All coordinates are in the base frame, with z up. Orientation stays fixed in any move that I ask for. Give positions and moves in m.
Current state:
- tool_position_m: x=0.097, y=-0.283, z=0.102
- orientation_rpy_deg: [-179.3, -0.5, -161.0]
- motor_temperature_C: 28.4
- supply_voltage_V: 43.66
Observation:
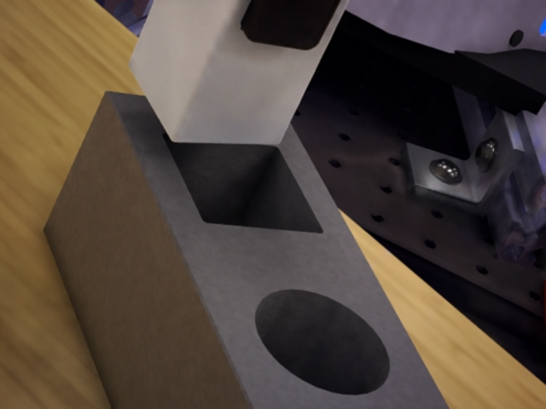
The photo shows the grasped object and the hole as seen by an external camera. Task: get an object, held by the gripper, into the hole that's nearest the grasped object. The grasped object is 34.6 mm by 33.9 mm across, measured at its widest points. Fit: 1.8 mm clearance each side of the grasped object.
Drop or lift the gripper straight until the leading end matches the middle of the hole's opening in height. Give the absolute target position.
x=0.097, y=-0.283, z=0.090
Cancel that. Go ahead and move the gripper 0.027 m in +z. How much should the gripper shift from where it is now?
x=0.000, y=0.000, z=0.027
